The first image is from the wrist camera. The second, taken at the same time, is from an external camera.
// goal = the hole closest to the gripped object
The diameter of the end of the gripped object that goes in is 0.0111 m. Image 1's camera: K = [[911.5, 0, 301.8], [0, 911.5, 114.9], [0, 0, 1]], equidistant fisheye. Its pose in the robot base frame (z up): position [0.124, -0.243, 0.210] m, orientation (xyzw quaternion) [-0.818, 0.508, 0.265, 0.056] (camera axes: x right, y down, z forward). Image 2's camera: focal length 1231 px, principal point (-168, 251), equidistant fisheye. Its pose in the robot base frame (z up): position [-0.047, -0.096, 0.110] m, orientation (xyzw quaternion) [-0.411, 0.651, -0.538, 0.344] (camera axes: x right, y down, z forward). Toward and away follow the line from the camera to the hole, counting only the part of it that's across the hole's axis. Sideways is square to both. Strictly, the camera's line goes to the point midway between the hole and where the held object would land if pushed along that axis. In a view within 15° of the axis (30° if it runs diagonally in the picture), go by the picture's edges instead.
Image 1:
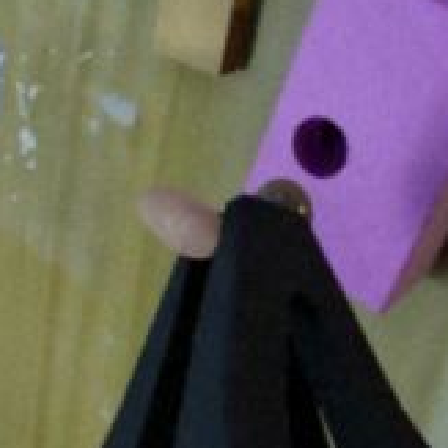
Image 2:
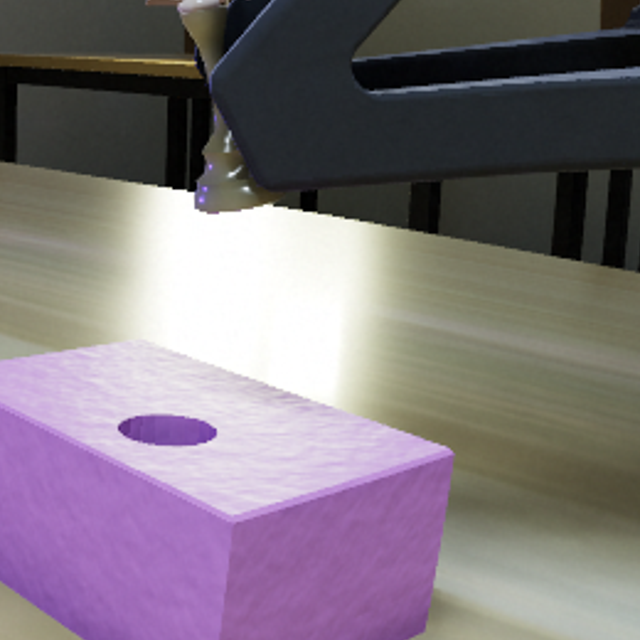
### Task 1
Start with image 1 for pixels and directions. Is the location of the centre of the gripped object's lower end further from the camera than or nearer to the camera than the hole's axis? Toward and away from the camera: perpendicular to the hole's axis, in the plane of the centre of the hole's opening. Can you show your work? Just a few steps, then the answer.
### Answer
Image 1: leading end at (285, 213), hole at (319, 147)
Image 2: leading end at (241, 202), hole at (167, 429)
Let g be the gap along the axis, d the offset away from image 1's camera, and s the offset downward in image 1
s ≈ 7.7 mm
In image 1 it looks 9.2 mm out along the axis: 0.52 g + 0.85 d - 0.04 s = 9.2
In image 2 it looks 26.6 mm out along the axis: 0.95 g - 0.32 d + 0.03 s = 26.6
Solving: g = 26.1 mm, d = -4.8 mm
=> Nearer
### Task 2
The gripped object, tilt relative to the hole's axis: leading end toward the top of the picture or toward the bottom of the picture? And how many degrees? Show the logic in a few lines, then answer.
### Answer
Leading end at (285, 213)
20 mm back along its center line: (201, 221)
If it were straight, that would be at (214, 251)
The difference has a component of 32.2 px toward the top of the picture
At about 7.02 px/mm, that's 32.2 / 7.02 = 4.6 mm
Its back end leans asin(4.6 / 20) = 13° that way, so its leading end points toward the bottom of the picture
=> 13° down
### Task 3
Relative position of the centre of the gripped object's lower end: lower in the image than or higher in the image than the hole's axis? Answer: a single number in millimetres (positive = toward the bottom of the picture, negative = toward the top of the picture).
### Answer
7.7
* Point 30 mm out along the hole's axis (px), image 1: (230, 186)
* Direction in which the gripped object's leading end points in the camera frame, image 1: [0.59, 0.03, 0.81]
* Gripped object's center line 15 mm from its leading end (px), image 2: (217, 75)
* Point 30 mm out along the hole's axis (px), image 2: (181, 172)
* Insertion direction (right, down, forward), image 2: [0.01, 0.98, 0.18]
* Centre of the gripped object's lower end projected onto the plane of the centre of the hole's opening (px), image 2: (227, 419)
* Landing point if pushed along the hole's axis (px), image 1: (357, 175)
